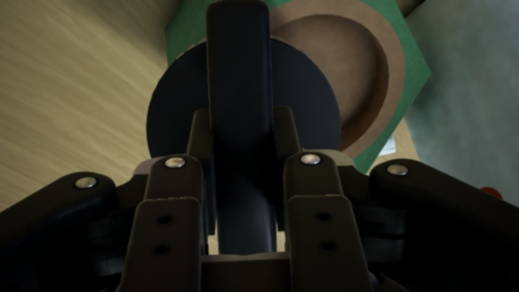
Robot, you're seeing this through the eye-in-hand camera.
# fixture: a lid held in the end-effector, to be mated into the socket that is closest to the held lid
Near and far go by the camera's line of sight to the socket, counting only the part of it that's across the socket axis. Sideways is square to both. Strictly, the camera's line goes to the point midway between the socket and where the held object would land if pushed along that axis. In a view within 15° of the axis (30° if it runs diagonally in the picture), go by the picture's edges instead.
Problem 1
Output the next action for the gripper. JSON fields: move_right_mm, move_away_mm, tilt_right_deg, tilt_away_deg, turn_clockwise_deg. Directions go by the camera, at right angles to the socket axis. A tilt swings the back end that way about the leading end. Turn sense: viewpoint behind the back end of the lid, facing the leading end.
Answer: {"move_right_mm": 28.0, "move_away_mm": 16.5, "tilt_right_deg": 3, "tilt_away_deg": 21, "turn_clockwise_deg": 0}
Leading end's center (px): (243, 119)
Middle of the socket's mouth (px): (311, 95)
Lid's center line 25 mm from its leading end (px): (244, 136)
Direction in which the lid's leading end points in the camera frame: [-0.03, -0.28, 0.96]
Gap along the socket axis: 15 mm
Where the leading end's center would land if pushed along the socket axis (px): (235, 101)
